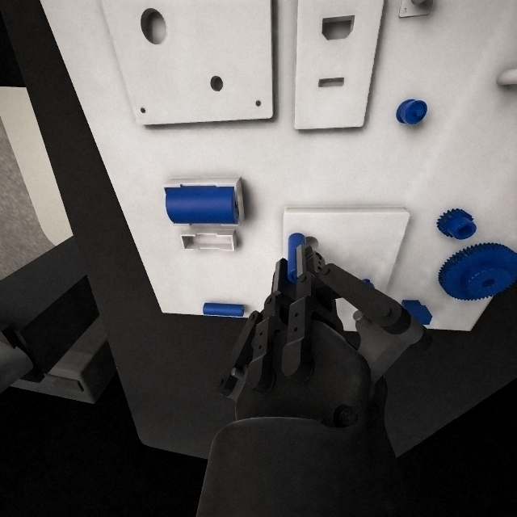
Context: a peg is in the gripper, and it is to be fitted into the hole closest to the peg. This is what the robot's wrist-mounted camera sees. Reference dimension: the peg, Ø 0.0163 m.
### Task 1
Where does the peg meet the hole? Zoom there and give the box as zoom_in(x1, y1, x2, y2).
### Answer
zoom_in(230, 180, 330, 280)
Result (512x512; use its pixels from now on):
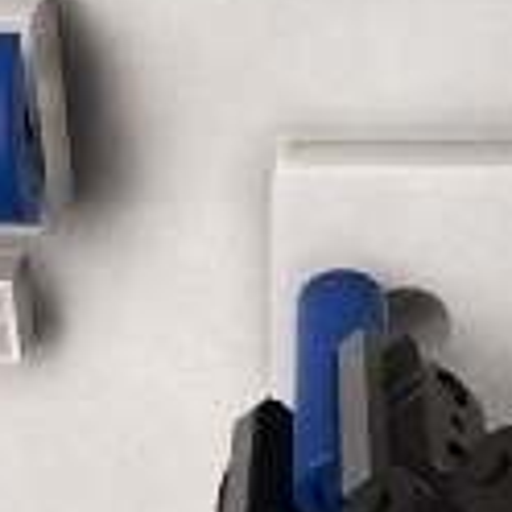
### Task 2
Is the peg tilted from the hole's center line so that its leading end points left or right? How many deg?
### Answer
0°
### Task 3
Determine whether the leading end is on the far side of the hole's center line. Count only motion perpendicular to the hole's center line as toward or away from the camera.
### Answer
no
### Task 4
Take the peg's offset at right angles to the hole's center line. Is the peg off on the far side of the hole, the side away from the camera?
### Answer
No
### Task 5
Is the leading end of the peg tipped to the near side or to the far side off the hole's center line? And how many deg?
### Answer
7° to the near side
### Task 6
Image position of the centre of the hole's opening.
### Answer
(404, 328)
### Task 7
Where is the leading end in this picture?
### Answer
(340, 304)
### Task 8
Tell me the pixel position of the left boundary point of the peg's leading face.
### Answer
(295, 308)
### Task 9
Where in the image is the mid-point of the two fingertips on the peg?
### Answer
(343, 430)
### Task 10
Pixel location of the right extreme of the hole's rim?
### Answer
(451, 325)
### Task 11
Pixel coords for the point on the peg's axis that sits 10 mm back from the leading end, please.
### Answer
(341, 338)
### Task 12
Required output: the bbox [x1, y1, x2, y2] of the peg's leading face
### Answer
[295, 267, 385, 340]
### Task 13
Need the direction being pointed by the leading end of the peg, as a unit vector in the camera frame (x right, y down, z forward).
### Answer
[0.10, -0.65, 0.75]
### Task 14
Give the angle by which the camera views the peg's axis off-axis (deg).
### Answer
36
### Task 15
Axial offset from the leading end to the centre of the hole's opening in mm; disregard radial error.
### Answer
2.8 mm
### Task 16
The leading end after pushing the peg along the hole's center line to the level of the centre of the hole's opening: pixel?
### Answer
(340, 297)
